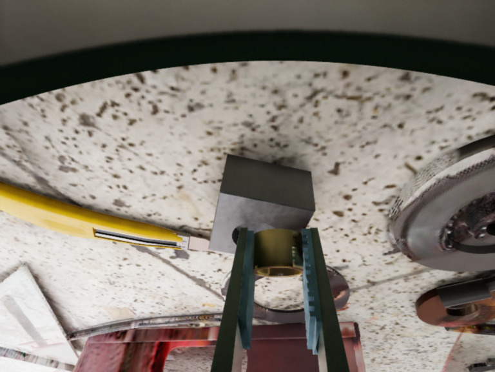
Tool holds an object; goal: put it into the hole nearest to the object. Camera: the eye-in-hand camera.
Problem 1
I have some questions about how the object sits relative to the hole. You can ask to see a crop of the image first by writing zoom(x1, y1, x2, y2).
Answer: zoom(190, 160, 350, 320)
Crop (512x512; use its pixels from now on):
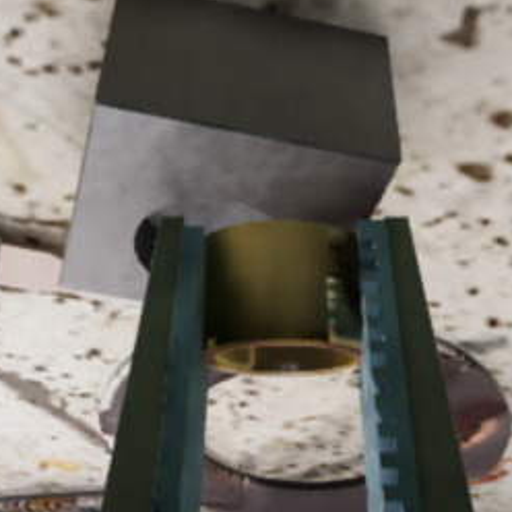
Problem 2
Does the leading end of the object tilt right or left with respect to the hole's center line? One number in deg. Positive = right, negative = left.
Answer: -2
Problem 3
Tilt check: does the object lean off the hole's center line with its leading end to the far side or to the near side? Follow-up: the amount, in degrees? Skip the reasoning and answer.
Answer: 20° to the near side
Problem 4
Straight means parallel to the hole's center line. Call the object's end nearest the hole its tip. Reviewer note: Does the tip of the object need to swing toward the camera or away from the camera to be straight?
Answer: The tip needs to swing 20° away from the camera.
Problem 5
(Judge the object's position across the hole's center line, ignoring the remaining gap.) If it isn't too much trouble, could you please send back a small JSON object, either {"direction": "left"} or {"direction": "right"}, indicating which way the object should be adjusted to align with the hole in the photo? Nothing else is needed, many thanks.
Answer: {"direction": "left"}
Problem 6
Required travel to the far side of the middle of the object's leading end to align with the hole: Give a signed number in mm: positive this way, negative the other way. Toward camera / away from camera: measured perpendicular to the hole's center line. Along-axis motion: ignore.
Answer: 14
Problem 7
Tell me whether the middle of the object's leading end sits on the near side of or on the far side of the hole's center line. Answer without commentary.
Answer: near side
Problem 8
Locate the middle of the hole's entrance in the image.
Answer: [212, 249]
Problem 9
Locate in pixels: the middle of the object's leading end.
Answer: [282, 247]
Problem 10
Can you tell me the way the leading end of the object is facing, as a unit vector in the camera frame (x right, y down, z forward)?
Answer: [0.03, -0.88, 0.47]
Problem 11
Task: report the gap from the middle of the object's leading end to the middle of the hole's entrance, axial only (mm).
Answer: 9
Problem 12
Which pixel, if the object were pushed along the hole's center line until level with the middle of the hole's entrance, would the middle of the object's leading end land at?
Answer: [283, 201]
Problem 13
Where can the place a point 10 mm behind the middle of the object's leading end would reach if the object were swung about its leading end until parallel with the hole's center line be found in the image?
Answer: [282, 301]
